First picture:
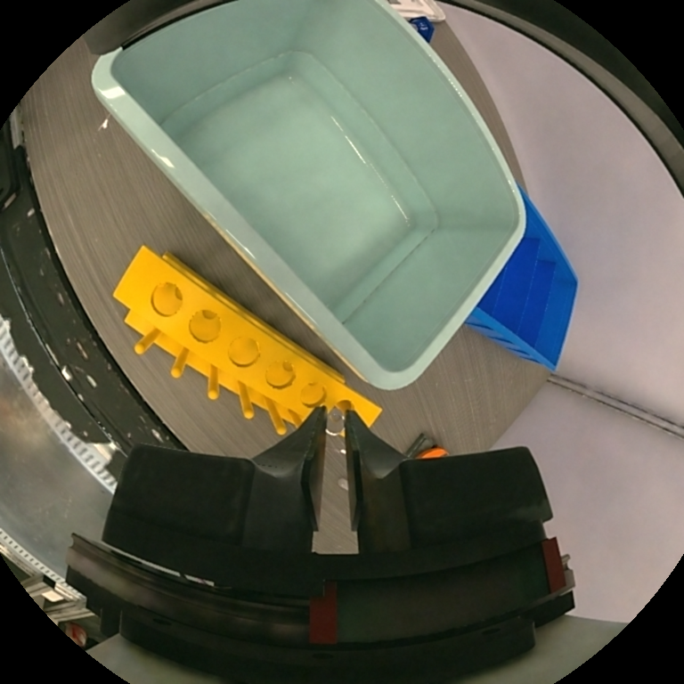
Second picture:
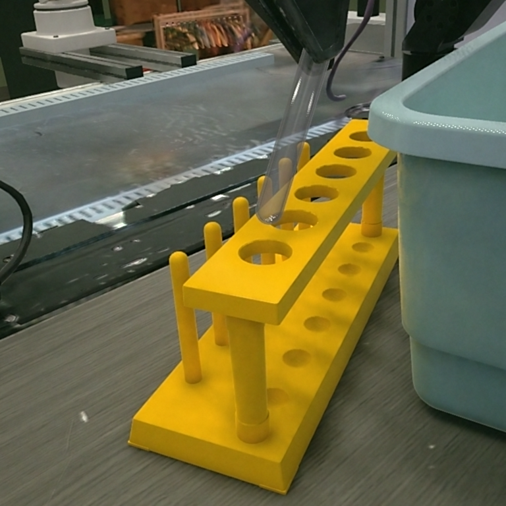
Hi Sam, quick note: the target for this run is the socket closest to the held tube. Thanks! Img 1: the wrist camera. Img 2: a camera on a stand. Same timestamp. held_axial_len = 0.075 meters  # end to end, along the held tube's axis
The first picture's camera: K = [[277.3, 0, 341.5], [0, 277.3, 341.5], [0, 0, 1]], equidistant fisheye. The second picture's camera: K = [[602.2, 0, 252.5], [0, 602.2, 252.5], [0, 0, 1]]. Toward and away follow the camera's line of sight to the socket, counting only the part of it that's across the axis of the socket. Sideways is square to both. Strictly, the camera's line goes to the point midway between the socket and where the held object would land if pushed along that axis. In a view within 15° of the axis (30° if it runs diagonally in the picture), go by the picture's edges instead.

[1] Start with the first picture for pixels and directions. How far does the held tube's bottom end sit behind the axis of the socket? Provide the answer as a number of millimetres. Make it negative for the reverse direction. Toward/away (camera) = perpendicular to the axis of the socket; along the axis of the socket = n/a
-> -8
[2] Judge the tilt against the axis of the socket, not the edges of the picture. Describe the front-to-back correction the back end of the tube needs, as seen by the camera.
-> Leaning away from the camera
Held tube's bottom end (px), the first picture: [335, 415]
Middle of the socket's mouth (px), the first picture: [343, 411]
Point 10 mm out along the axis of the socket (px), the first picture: [348, 417]
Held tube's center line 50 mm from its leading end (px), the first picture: [335, 420]
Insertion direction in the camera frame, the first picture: [-0.41, -0.23, 0.88]
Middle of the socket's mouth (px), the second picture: [265, 251]
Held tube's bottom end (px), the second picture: [265, 224]
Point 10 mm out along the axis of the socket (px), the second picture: [264, 229]
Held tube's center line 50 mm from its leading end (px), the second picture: [300, 108]
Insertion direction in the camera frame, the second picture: [0.05, 0.88, 0.47]
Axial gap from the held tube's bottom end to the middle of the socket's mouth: 7 mm
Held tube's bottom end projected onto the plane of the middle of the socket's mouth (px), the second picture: [266, 239]
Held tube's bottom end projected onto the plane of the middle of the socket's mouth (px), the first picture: [332, 411]
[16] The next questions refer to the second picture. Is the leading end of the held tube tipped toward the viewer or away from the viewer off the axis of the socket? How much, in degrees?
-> Toward, 29 deg
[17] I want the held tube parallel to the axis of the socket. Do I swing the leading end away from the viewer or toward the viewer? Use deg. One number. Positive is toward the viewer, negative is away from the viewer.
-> -29
